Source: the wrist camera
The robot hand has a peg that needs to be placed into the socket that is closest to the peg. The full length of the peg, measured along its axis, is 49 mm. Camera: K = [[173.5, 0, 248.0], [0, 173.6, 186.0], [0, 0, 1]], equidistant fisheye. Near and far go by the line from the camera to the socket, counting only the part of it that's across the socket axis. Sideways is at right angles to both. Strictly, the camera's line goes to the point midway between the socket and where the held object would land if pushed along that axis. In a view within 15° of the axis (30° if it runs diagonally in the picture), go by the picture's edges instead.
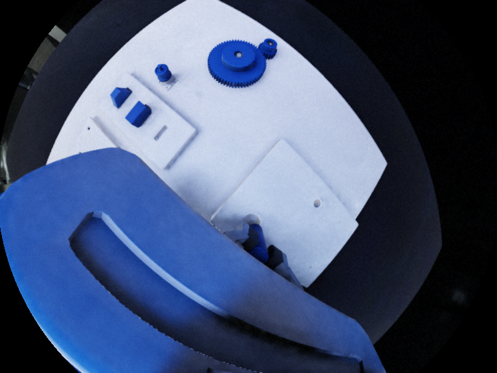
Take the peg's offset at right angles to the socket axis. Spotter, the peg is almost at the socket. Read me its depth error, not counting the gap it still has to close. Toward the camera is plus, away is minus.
-8.3 mm

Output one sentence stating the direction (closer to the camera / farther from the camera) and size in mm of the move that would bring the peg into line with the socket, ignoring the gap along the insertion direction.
Move it 8.3 mm closer to the camera.

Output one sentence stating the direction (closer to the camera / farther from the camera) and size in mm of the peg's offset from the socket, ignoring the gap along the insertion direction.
The peg is 8.3 mm farther from the camera.

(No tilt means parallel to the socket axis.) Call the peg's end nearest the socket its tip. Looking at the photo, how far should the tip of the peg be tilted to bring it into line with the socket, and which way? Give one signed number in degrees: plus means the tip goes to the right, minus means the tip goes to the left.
-9°

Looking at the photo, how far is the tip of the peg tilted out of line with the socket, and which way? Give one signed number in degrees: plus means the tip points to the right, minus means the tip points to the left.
9°
